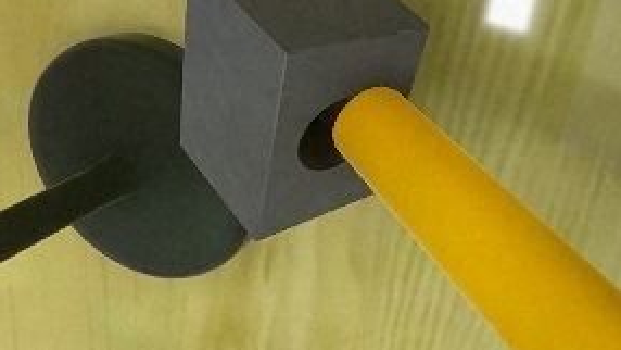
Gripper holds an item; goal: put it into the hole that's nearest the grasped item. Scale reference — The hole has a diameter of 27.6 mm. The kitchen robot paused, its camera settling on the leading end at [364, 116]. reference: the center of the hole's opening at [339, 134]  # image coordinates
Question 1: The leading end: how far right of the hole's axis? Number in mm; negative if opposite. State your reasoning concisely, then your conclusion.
Leading end at [364, 116], hole at [339, 134]
Gap along the axis ≈ 0.8 mm
Pushed straight in, it lands at [363, 115]
Its miss has a component of 29.9 px right
Scale that way ≈ 3.41 px/mm
Offset = 29.9 / 3.41 = 8.8 mm
Answer: +8.8
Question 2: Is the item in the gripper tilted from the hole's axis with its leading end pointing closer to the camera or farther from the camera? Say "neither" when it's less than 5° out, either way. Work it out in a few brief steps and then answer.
If it were straight, the item would be seen about 56° from end-on
It's seen about 55° from end-on
Its back end leans 56 - 55 = 1° closer to the camera, so its leading end points farther from the camera
Answer: neither
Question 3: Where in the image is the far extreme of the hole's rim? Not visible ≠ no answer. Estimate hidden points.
[357, 151]
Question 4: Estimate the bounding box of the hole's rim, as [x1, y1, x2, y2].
[297, 95, 377, 170]
